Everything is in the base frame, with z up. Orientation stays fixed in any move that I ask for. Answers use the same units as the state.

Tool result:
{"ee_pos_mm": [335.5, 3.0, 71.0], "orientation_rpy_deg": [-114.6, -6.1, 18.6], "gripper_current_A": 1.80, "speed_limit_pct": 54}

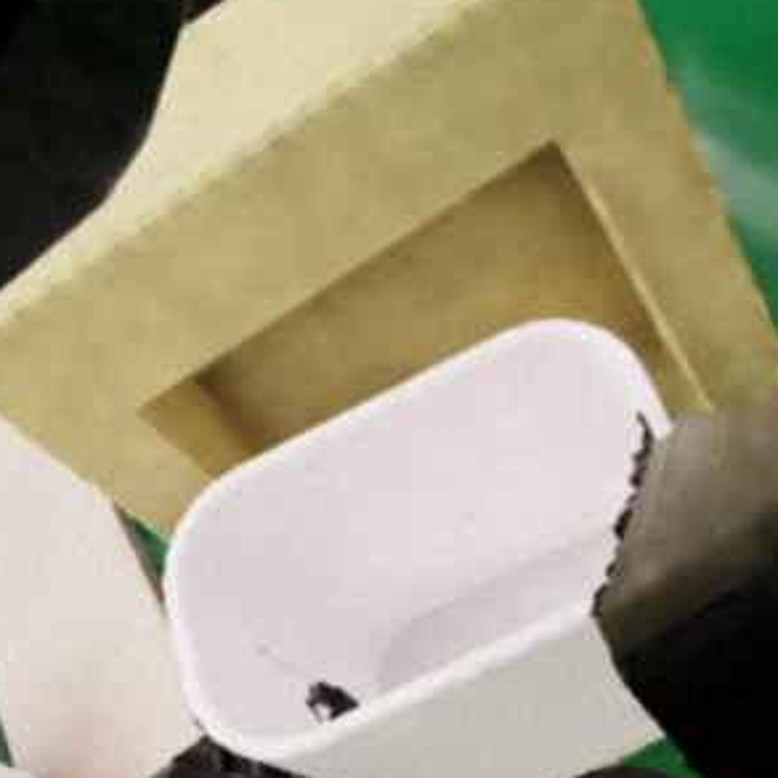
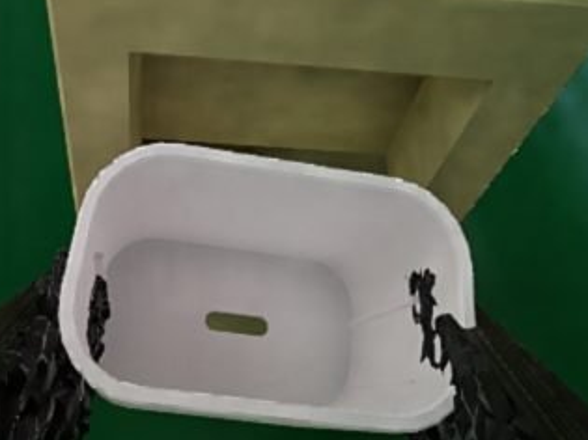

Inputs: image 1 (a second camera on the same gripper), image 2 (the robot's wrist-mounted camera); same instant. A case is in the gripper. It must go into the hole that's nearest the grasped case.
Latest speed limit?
54%
